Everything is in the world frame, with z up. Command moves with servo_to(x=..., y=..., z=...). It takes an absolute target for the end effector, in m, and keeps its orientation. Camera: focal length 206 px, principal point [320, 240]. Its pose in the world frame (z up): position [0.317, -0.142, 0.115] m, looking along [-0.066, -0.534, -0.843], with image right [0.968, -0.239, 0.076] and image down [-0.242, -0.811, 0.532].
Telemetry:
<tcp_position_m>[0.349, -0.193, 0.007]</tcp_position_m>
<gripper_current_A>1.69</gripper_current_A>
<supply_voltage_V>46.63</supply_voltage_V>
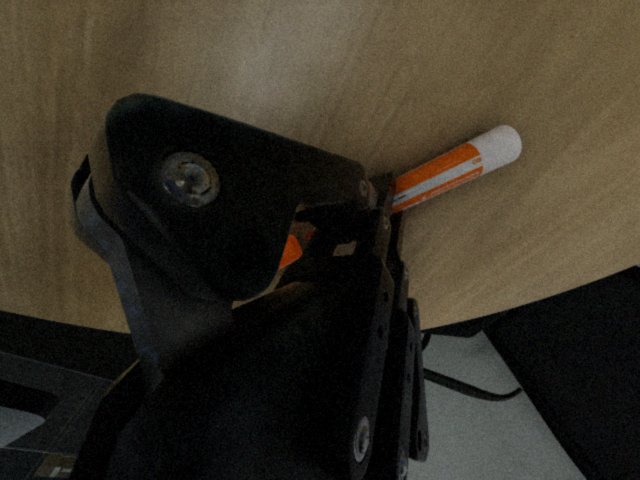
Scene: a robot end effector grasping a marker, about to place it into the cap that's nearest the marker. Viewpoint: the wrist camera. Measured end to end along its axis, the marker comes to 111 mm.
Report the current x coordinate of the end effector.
0.349 m
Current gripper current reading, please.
1.69 A
